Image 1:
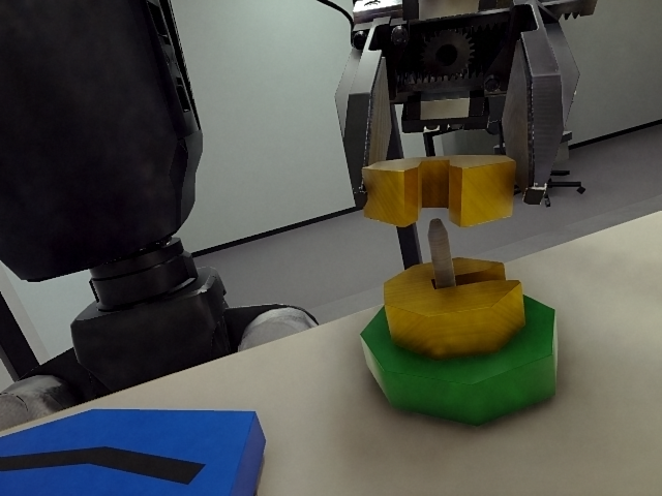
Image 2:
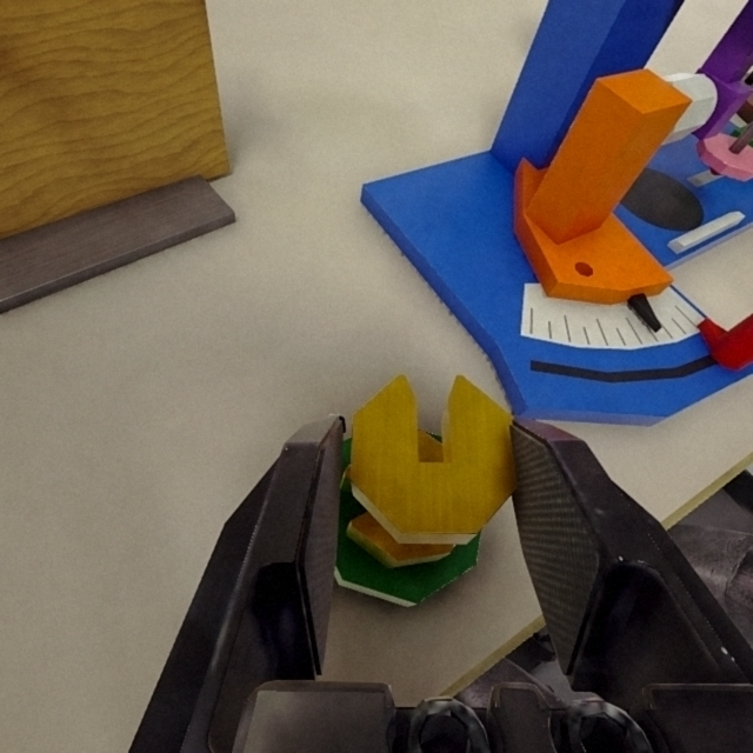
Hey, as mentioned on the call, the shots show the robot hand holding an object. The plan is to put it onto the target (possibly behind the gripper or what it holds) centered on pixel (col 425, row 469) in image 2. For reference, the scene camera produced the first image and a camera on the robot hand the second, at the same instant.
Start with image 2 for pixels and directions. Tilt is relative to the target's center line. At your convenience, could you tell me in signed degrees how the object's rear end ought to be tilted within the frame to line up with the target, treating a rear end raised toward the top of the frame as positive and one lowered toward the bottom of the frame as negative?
+2°
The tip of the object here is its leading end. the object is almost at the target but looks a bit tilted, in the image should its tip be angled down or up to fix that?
its tip should be angled down.
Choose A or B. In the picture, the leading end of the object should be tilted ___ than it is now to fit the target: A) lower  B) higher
A
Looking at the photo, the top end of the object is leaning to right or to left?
left
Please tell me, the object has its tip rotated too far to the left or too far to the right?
Too far to the right.
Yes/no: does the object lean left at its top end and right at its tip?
yes
